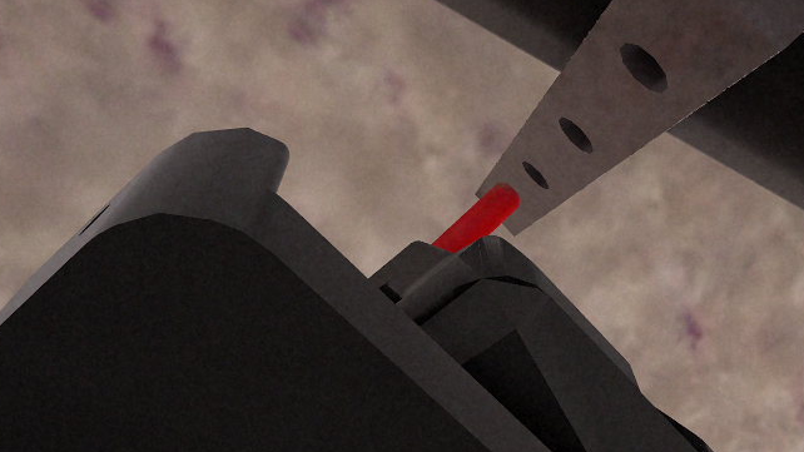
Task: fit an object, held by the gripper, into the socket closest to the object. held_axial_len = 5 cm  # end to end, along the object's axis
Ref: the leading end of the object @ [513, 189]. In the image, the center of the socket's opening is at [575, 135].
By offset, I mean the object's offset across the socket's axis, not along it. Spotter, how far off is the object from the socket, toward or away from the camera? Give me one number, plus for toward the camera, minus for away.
+2 mm
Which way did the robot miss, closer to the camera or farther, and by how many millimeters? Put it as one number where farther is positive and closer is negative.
-2 mm
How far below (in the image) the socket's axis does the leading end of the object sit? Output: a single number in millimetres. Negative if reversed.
0
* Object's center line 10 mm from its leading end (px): [475, 225]
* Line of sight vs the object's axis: 76 degrees
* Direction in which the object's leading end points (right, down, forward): [0.73, -0.67, 0.15]
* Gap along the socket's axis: 17 mm
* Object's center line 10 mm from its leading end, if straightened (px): [475, 225]
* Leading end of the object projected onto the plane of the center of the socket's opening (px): [577, 131]
